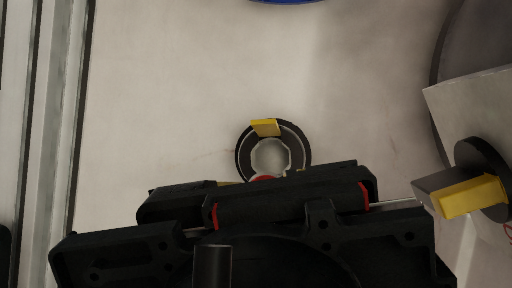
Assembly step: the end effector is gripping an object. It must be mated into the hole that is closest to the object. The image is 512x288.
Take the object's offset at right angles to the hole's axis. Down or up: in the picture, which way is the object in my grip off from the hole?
down
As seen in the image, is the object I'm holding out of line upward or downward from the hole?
downward
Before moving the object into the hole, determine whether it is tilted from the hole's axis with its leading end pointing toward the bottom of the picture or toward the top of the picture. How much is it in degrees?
Hard to tell from this view: somewhere between 24.0 degrees up and 19.0 degrees down. I'd look again from closer, or from another side.
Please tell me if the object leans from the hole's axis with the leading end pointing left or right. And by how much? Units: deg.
Can't tell exactly from this view: probably between 42.0 degrees left and 1.0 degrees right. A closer look or another angle would help.
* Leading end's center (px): (266,189)
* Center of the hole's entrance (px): (271,161)
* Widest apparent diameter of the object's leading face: 39 px
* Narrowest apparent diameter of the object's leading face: 37 px
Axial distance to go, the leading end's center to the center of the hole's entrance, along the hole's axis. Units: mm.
Can't tell exactly when looking along the axis: about 15 to 37 mm. A side view would settle it.
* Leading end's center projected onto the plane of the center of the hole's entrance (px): (271,180)
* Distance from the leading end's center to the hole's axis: 12 mm
